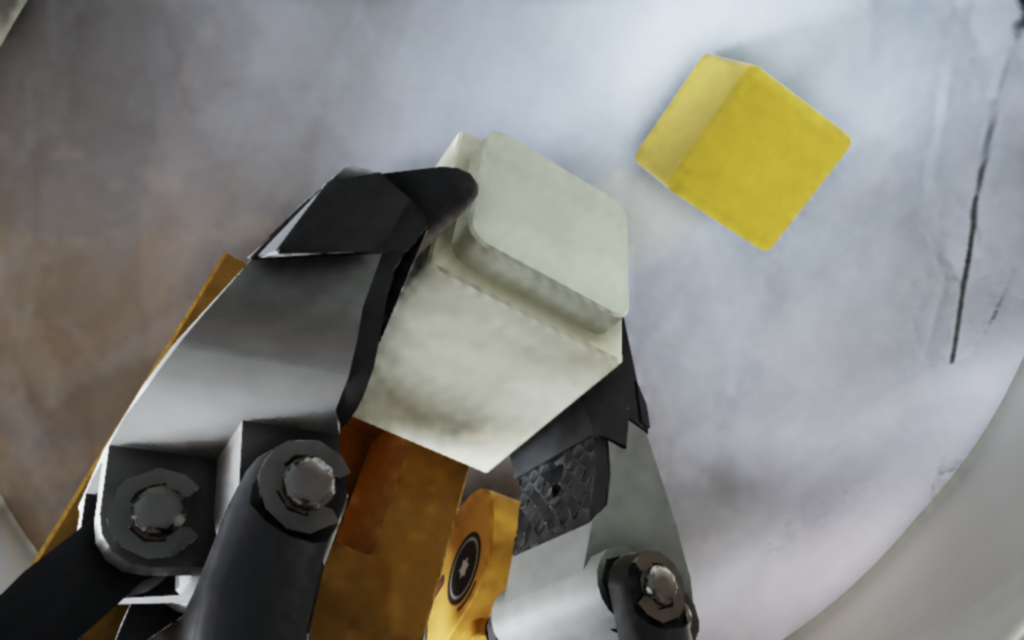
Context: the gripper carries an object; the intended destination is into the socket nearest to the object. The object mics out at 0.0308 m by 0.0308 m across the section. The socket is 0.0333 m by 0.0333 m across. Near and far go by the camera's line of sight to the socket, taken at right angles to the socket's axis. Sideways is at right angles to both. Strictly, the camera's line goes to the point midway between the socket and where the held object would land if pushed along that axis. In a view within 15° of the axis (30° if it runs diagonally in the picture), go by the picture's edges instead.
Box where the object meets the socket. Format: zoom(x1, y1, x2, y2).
zoom(50, 10, 680, 640)
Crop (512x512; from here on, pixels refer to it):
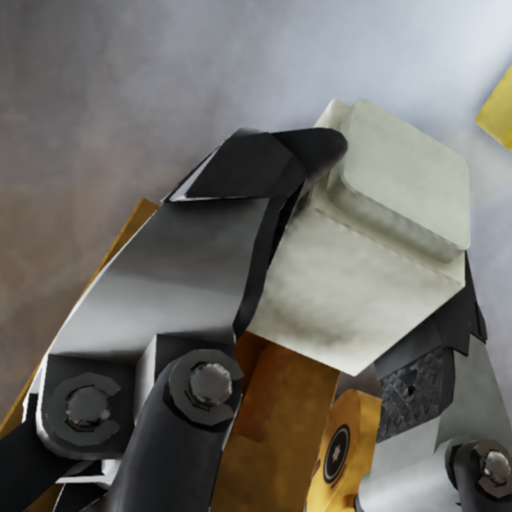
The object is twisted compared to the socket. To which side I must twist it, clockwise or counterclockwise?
Clockwise
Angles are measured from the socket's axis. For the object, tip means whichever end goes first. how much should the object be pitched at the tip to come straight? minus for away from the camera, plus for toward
-6°
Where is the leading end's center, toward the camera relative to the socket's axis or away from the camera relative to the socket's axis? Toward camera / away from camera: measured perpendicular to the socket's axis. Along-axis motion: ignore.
Away
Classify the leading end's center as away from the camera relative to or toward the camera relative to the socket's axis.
Away
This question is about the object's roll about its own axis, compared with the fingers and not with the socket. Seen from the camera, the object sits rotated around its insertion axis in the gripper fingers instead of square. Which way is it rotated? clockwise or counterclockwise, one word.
clockwise
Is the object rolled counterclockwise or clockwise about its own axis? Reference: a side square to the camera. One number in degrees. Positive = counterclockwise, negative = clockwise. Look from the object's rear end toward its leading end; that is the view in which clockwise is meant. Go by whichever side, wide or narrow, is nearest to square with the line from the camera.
22
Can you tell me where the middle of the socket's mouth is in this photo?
[219, 344]
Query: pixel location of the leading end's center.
[303, 291]
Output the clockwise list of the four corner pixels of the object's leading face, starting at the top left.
[254, 211], [370, 268], [355, 377], [218, 319]
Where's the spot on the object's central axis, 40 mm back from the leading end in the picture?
[408, 174]
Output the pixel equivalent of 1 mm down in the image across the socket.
4.5
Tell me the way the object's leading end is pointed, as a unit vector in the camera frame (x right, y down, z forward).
[-0.53, 0.55, 0.64]
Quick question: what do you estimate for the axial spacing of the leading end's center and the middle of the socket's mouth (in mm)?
18.6 mm
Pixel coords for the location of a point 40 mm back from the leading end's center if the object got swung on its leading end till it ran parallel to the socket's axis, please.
[412, 198]
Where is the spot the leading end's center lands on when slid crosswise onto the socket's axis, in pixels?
[253, 314]
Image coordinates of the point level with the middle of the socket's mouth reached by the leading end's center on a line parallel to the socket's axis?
[266, 321]
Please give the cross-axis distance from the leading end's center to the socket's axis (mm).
13.4 mm
